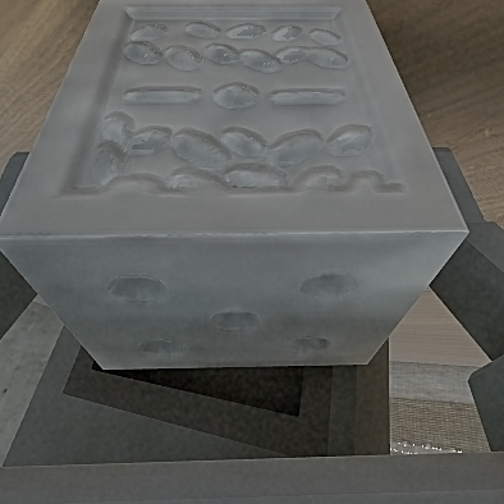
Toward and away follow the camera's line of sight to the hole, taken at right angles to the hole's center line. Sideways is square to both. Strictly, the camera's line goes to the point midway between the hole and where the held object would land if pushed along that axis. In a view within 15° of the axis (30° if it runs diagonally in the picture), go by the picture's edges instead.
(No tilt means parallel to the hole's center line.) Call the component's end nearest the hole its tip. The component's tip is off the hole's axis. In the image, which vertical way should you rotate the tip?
Up

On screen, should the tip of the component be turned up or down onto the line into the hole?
up

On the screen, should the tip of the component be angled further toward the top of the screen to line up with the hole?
Yes

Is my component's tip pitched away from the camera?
Yes.

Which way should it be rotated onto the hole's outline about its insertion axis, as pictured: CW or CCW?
CW

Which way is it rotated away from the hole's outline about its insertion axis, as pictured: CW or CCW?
CCW

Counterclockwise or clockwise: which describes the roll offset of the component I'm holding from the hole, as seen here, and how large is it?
Counterclockwise, 14°.

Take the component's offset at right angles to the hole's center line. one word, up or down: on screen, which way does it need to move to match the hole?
down

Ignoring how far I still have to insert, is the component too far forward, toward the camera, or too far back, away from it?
It's too far forward.

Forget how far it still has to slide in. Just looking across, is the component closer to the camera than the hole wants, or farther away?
closer
